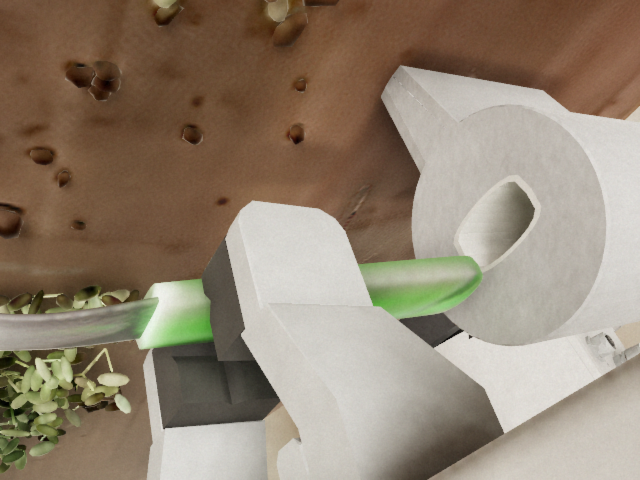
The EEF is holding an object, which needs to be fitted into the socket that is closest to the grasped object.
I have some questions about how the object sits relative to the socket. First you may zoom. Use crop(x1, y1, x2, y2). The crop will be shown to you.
crop(280, 20, 640, 380)
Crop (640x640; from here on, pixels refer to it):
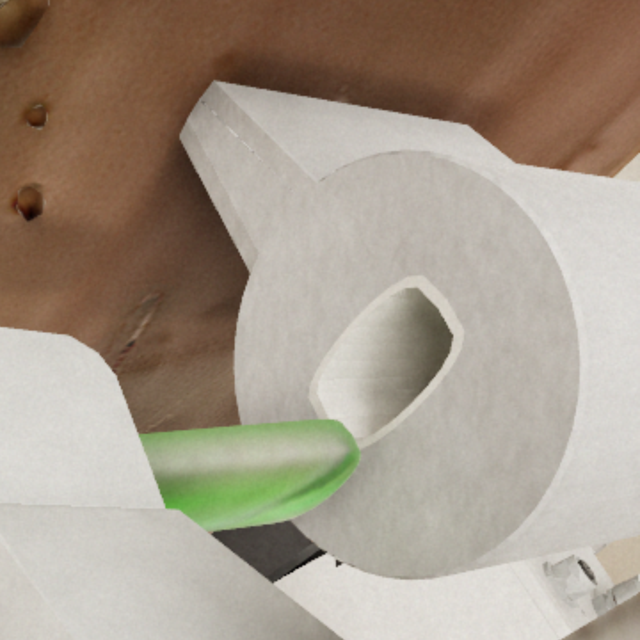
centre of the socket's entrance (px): [381, 366]
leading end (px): [336, 467]
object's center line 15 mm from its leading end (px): [248, 475]
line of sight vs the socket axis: 38.7 degrees
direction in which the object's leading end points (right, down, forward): [0.81, -0.02, 0.59]
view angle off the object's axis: 40.8 degrees
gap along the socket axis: 2.7 mm
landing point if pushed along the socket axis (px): [351, 465]
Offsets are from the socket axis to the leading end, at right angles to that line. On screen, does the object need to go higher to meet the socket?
Yes
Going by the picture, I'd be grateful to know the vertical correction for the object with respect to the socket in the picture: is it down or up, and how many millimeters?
Up, 11.7 mm
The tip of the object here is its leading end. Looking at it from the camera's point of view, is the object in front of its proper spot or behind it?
behind
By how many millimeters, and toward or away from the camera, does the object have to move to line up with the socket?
5.7 mm toward the camera.
